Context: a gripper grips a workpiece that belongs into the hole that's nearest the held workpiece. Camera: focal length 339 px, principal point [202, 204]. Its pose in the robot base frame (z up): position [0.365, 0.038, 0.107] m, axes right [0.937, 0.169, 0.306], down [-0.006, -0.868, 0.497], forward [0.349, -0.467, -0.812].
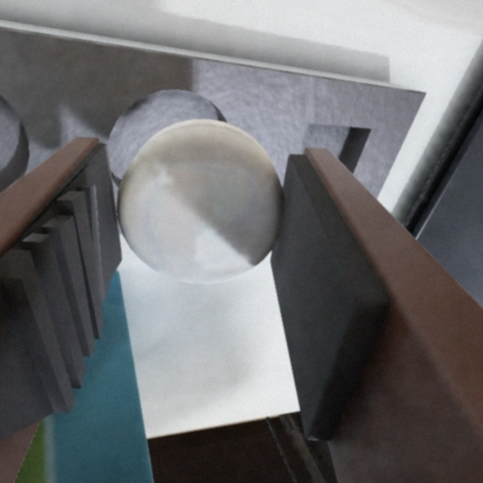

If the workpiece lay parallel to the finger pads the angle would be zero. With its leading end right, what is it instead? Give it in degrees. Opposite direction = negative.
0

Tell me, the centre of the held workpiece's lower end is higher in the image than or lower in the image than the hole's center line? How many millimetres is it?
3.1 mm higher

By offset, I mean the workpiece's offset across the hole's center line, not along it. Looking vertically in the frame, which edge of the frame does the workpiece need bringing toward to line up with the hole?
The bottom edge

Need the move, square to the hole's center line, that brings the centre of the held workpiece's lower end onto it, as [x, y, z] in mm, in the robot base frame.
[0.9, -2.9, 0.0]

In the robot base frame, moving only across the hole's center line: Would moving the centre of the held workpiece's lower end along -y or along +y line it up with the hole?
-y

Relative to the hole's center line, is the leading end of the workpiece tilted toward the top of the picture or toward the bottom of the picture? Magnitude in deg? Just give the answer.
8° down

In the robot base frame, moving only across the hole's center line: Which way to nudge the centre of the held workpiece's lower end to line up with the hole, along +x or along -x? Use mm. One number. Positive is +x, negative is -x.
+0.9

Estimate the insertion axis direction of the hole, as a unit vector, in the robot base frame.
[0.00, 0.00, -1.00]

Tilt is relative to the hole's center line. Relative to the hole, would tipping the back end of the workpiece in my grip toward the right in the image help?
Yes

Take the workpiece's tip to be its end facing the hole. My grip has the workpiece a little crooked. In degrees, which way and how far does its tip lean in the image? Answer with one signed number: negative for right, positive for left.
-20°

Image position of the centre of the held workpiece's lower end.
[202, 193]

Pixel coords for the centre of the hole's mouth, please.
[172, 155]

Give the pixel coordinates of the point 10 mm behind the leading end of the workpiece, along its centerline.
[200, 213]

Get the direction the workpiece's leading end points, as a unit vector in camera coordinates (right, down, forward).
[0.03, -0.40, 0.91]

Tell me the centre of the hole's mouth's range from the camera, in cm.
9.9 cm

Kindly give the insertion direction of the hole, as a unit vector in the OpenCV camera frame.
[-0.31, -0.50, 0.81]

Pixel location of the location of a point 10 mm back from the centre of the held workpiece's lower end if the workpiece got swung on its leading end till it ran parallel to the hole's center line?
[218, 218]

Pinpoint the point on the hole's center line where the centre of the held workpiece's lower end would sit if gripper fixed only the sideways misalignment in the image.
[204, 205]

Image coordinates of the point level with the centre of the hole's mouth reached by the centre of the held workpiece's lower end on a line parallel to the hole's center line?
[170, 145]

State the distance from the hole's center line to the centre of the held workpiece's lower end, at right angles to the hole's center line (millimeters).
3.1
